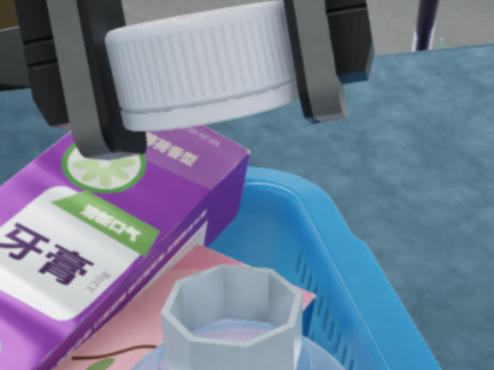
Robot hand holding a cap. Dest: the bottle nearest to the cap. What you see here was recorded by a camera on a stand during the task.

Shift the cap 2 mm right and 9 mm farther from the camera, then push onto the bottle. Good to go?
Not yet. That move goes the wrong way. Swing the cap's tail end 11° right and 17° closer to the camera, pivoting on its lower end. Shift the cap 2 mm right and 9 mm closer to the camera. Then push it straight on.
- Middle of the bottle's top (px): [233, 302]
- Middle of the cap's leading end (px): [216, 109]
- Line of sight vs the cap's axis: 83°
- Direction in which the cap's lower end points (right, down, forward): [0.16, 0.95, 0.27]
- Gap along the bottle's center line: 37 mm
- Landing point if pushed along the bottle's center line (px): [221, 277]
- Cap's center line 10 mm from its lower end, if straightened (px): [214, 57]
